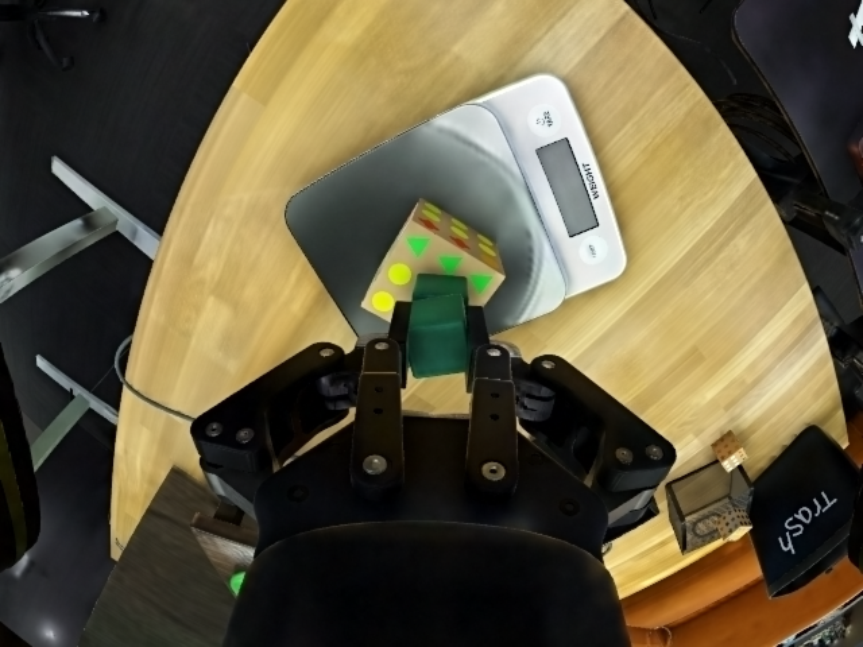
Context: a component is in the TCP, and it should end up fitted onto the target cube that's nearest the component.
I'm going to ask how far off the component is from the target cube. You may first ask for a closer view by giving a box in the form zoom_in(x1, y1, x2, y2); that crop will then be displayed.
zoom_in(370, 270, 510, 410)
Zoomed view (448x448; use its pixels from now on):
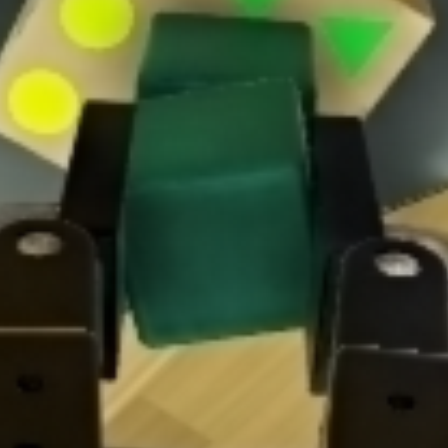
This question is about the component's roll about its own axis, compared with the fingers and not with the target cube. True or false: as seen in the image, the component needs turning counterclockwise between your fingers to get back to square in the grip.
False
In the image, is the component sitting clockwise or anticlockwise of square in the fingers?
anticlockwise
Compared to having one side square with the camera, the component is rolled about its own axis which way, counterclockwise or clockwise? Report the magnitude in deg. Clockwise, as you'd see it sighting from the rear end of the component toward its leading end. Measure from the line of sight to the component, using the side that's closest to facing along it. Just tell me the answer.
11° counterclockwise
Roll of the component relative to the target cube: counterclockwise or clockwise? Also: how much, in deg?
14° counterclockwise
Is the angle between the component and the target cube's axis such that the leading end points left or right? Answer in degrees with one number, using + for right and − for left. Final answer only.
-2
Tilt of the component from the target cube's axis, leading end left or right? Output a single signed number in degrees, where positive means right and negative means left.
-2
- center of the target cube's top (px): (220, 162)
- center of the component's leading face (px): (220, 164)
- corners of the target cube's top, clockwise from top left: (136, 76), (317, 90), (299, 243), (130, 229)
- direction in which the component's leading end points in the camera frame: [0.02, -0.50, 0.87]
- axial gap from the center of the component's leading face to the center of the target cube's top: 0.5 mm
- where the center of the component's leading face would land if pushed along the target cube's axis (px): (220, 162)
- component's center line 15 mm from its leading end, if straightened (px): (215, 219)
